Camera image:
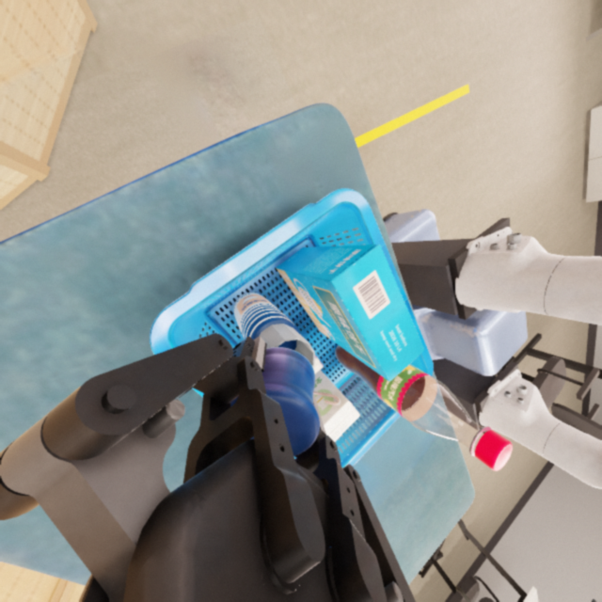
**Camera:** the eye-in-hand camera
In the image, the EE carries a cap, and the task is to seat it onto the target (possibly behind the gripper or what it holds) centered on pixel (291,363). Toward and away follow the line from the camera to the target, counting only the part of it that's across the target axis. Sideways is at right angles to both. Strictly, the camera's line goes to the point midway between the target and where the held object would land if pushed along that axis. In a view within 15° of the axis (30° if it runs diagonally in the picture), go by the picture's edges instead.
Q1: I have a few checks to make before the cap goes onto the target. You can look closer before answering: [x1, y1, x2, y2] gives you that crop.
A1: [190, 290, 340, 440]
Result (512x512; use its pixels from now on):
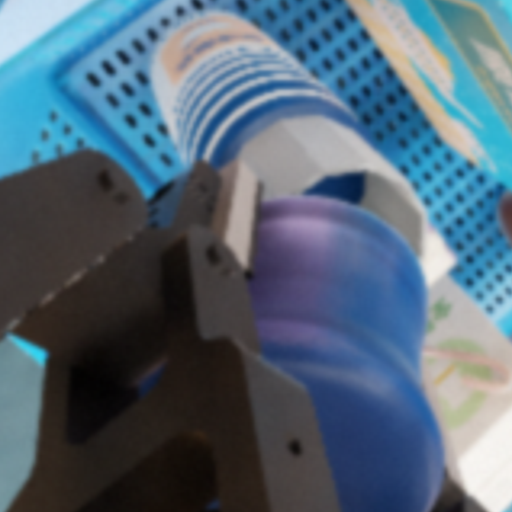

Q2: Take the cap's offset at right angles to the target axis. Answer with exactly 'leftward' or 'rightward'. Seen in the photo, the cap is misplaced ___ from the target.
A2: leftward

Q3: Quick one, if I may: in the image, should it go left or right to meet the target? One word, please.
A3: right

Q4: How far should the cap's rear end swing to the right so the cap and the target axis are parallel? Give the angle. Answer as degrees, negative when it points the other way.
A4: 26

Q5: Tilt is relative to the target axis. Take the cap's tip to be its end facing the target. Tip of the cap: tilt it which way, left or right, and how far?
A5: 26° to the left

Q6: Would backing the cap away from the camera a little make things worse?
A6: No

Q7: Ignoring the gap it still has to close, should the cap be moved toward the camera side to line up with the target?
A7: No
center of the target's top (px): (345, 250)
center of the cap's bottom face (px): (307, 297)
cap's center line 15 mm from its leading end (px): (297, 356)
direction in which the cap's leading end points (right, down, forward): [0.03, -0.37, 0.93]
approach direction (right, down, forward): [-0.39, -0.21, 0.90]
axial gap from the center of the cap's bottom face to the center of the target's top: 14 mm
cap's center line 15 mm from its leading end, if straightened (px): (333, 342)
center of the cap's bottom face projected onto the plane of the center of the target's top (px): (288, 262)
